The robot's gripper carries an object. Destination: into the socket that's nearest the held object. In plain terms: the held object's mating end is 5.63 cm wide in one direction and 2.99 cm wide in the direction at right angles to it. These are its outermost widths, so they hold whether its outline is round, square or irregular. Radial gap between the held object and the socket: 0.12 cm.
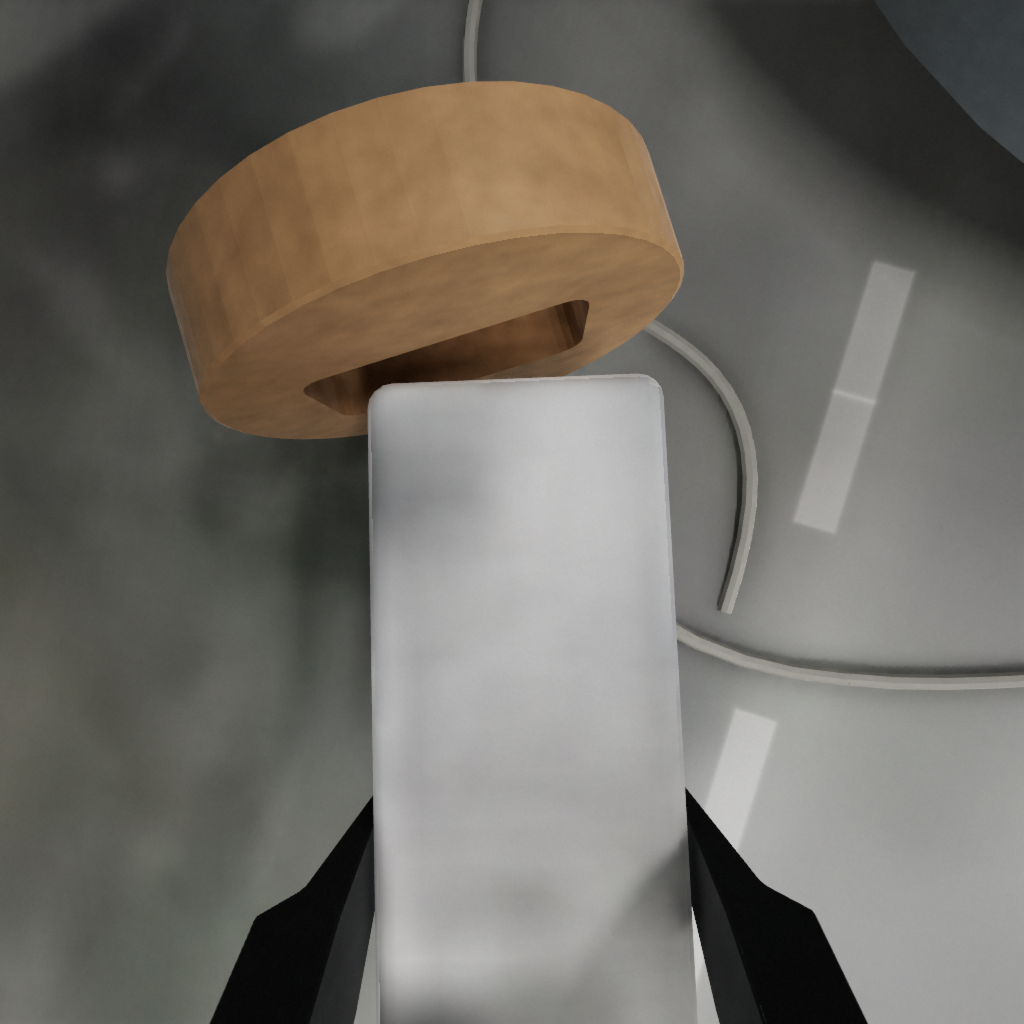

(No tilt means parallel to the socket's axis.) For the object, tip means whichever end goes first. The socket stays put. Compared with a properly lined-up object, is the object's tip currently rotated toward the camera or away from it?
The tip is rotated 3° away from the camera.
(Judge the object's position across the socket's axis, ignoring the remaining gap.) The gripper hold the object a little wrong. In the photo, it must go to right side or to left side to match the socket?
Left side
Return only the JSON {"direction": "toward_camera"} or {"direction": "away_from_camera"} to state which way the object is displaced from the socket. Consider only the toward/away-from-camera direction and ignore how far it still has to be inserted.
{"direction": "toward_camera"}
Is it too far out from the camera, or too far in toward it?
Too far in toward the camera, 3.4 mm.
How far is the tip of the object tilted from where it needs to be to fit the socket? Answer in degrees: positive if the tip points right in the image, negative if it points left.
+15°
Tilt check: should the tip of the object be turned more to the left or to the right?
left
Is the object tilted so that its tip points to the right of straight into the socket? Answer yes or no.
yes
